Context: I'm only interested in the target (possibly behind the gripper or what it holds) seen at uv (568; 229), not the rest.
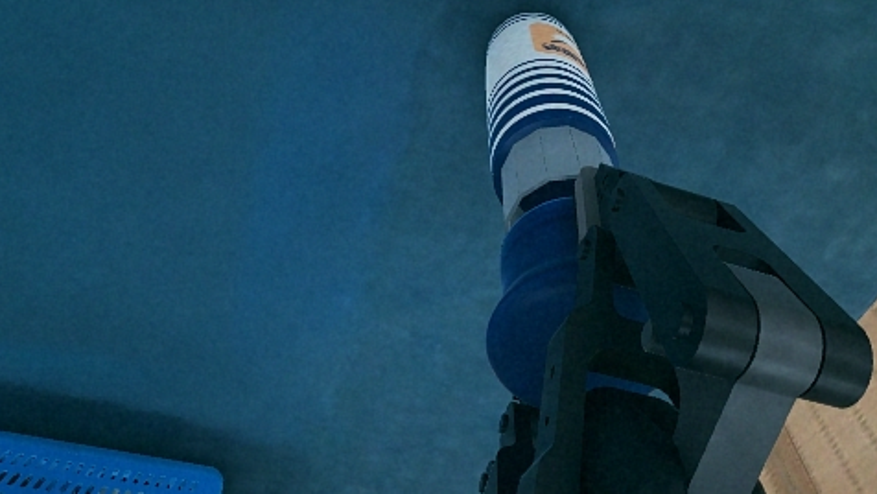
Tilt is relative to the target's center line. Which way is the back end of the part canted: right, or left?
It's canted left.
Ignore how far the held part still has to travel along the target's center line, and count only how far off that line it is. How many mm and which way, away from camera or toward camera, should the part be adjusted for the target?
5 mm toward the camera.
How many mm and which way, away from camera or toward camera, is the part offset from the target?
5 mm away from the camera.
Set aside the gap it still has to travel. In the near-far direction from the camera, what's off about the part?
It's too far from the camera.
